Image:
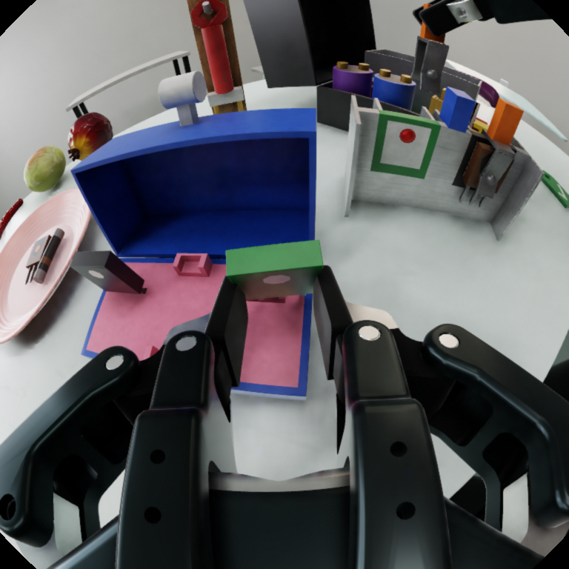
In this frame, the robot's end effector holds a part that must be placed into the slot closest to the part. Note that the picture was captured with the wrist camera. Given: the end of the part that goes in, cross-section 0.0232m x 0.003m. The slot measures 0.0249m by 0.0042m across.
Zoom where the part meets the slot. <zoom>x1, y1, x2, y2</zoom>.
<zoom>160, 200, 340, 380</zoom>
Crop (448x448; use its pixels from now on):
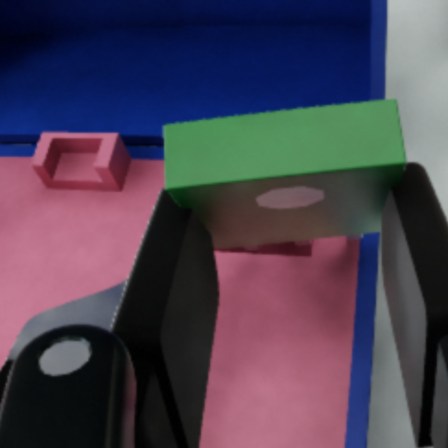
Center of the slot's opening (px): (252, 244)
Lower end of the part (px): (304, 242)
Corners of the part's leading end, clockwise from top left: (251, 243), (356, 232), (357, 240), (251, 252)
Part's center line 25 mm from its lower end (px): (296, 207)
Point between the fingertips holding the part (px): (296, 225)
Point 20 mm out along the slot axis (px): (236, 193)
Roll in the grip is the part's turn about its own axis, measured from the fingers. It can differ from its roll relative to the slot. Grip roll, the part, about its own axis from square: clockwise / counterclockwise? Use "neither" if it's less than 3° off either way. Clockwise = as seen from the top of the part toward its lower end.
neither
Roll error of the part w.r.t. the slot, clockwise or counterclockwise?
Counterclockwise
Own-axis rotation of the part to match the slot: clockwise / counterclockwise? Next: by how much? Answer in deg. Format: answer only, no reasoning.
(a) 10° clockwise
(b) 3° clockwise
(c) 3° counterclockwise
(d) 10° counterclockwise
a
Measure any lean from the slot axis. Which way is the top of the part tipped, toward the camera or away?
toward
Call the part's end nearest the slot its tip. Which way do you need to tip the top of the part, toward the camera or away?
away
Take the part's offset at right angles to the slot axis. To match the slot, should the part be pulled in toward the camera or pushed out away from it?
Pushed out
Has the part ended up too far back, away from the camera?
No
